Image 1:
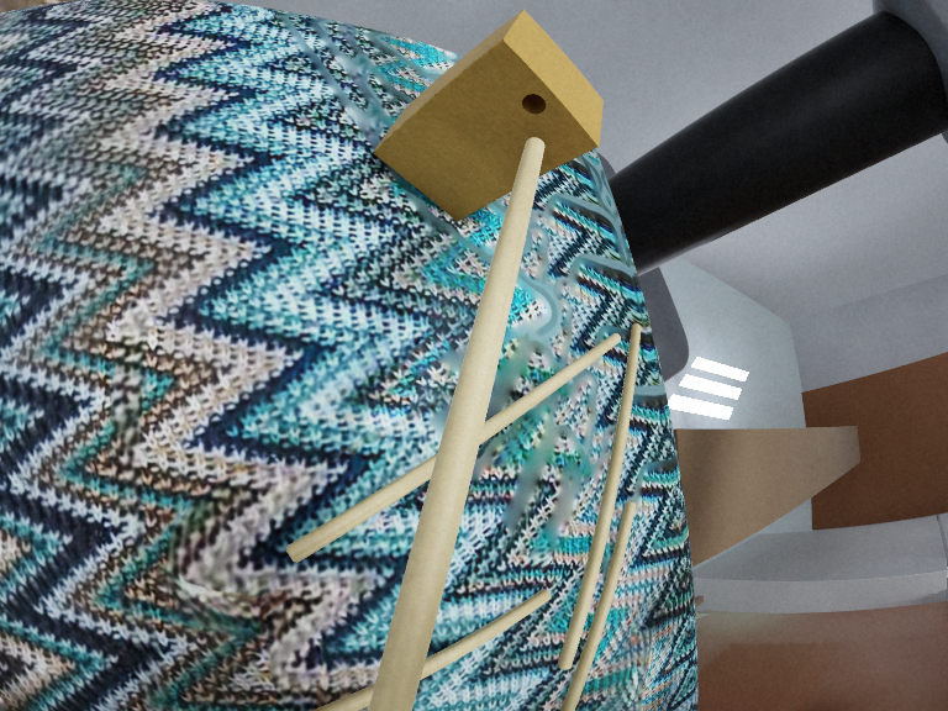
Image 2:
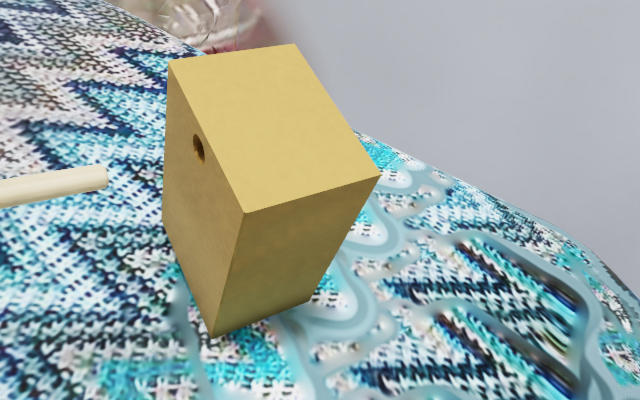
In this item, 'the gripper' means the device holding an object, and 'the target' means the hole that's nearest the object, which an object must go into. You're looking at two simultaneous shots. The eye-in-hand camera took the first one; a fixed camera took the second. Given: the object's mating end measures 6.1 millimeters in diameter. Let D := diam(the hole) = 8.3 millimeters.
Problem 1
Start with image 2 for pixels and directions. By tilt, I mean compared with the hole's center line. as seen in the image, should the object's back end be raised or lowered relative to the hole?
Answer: it should be lowered.
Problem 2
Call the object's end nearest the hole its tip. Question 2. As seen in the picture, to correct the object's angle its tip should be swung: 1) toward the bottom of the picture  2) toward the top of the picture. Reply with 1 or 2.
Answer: 2
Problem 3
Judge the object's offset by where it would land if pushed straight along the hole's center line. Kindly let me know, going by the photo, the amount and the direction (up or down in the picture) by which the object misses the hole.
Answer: Down, 1.3 mm
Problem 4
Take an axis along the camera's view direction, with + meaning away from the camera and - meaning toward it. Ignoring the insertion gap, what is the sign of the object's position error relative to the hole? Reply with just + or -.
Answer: -
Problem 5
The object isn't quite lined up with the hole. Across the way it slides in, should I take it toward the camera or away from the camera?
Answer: away
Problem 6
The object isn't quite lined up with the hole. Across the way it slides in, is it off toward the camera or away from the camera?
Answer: toward
